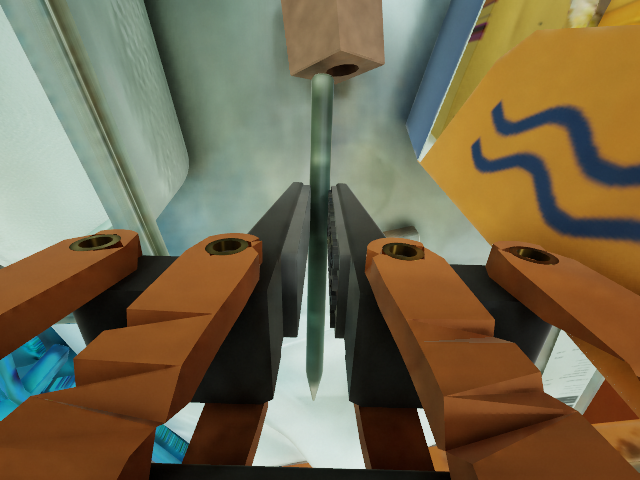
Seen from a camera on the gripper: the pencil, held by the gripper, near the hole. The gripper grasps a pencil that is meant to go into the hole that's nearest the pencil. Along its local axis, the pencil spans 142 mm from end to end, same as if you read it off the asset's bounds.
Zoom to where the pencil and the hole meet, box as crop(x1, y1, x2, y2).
crop(250, 20, 400, 170)
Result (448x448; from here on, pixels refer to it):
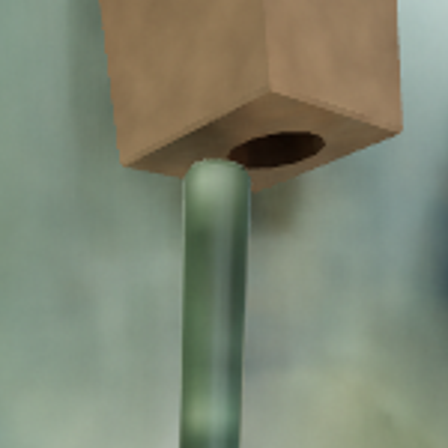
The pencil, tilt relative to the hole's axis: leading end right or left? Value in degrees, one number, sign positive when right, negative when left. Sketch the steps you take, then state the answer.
Leading end at x=217, y=169
20 mm back along its center line: x=212, y=342
If it were straight, that would be at x=234, y=341
The difference has a component of 21.7 px left
At about 7.77 px/mm, that's 21.7 / 7.77 = 2.8 mm
Its rear end leans asin(2.8 / 20) = 8° that way, so its leading end points right
Answer: 8
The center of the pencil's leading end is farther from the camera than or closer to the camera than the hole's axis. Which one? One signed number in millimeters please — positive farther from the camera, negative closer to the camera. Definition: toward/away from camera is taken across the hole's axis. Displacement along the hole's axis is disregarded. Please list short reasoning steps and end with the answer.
Leading end at x=217, y=169, hole at x=275, y=151
Gap along the axis ≈ 3.8 mm
Pushed straight in, it lands at x=214, y=134
Its miss has a component of 26.1 px closer to the camera
Scale that way ≈ 2.81 px/mm
Offset = 26.1 / 2.81 = 9.3 mm
Answer: -9.3
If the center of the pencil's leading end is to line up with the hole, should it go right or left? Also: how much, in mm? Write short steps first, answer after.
Leading end at x=217, y=169, hole at x=275, y=151
Gap along the axis ≈ 3.8 mm
Pushed straight in, it lands at x=214, y=134
Its miss has a component of 59.4 px left
Scale that way ≈ 7.95 px/mm
Offset = 59.4 / 7.95 = 7.5 mm
Answer: Right, 7.5 mm
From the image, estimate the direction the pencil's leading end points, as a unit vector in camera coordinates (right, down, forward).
[0.03, -0.97, -0.23]
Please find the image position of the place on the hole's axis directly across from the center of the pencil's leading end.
x=278, y=183
